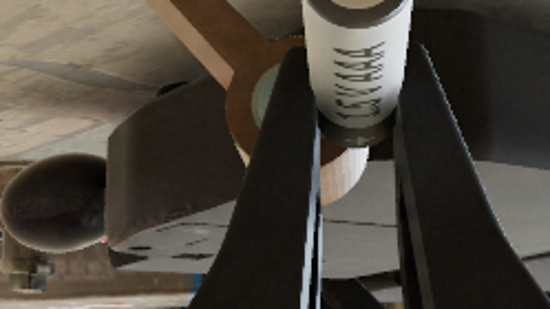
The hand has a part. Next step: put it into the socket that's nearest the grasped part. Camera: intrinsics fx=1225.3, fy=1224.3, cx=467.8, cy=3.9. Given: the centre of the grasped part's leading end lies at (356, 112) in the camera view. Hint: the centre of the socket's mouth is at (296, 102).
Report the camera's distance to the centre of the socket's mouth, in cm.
18.6 cm
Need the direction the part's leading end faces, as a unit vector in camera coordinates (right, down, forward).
[-0.09, 0.37, 0.93]
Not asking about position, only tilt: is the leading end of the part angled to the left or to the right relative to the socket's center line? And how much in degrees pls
Left, 1 deg
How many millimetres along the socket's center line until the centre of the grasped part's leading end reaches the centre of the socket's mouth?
Unclear from nearly end-on: probably 30 to 50 mm. A side view would settle it.
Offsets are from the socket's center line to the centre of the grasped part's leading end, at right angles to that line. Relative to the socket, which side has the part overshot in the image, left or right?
Right
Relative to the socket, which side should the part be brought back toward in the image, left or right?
Left
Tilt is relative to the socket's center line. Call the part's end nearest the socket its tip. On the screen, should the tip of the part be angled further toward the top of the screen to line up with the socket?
Yes
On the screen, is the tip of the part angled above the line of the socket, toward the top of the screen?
No
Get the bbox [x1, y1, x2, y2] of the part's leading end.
[314, 73, 397, 152]
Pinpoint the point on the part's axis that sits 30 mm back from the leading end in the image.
(356, 25)
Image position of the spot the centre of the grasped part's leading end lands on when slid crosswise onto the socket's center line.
(281, 34)
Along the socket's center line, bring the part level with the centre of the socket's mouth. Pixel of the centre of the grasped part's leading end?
(358, 167)
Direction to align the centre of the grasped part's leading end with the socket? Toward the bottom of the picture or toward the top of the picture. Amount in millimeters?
Up, 9.7 mm
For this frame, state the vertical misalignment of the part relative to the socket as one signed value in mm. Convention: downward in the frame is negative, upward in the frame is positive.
-9.7 mm
